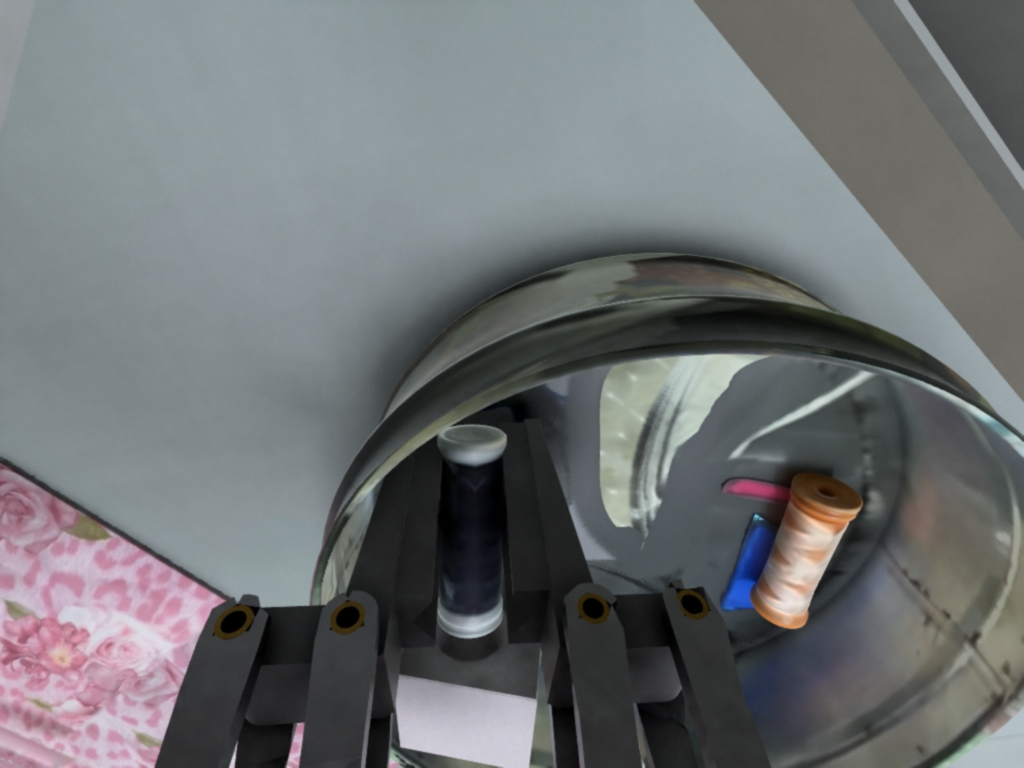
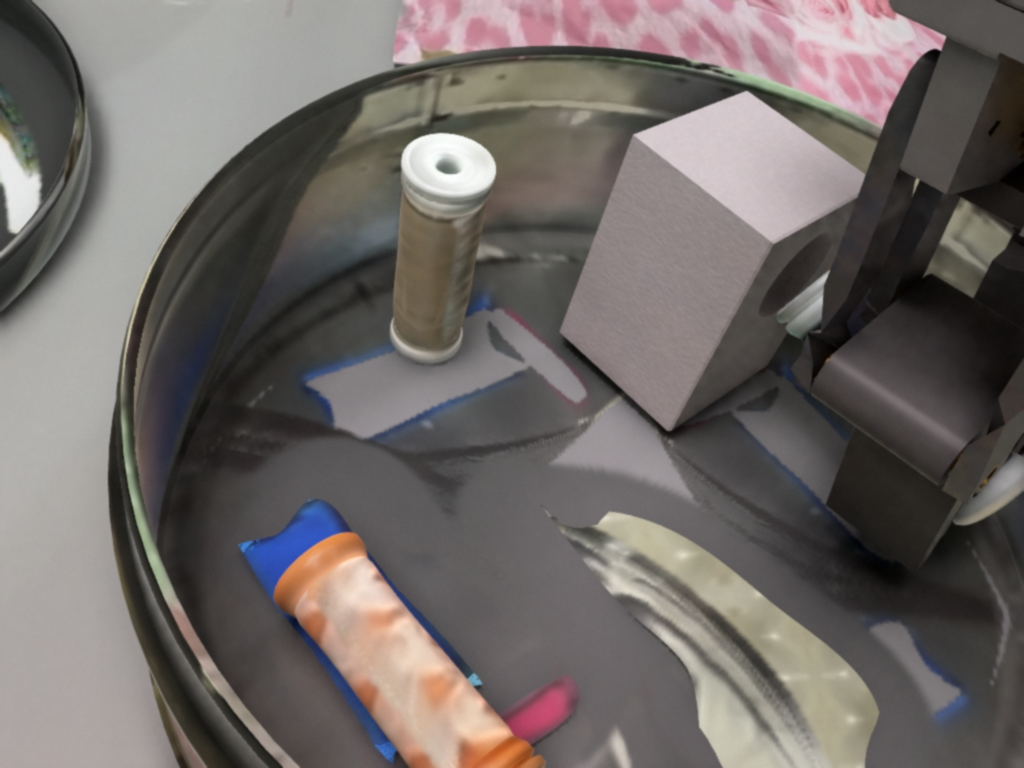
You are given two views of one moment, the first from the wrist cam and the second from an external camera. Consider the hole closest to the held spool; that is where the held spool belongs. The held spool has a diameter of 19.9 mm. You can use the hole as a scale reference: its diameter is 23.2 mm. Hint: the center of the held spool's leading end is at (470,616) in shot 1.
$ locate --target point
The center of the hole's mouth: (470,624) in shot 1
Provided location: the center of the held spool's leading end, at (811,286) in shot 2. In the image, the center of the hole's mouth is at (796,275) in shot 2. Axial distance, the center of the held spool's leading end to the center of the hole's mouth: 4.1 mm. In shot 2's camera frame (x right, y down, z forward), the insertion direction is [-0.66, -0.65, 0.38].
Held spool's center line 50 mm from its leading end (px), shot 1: (471,461)
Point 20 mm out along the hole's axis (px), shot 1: (470,579)
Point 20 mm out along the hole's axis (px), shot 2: (869,332)
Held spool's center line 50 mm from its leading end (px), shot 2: (969,466)
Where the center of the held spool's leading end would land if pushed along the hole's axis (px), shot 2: (796,275)
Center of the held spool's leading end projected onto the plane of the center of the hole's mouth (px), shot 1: (470,624)
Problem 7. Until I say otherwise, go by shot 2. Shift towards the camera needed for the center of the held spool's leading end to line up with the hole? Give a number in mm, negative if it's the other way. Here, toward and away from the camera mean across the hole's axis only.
-0.1
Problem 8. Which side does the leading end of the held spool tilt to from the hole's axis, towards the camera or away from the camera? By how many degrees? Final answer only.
Towards, 12°
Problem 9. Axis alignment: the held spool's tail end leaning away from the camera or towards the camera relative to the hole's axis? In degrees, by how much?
Away, 12°
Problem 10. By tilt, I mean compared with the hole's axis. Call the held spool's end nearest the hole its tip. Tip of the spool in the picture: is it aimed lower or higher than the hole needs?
higher
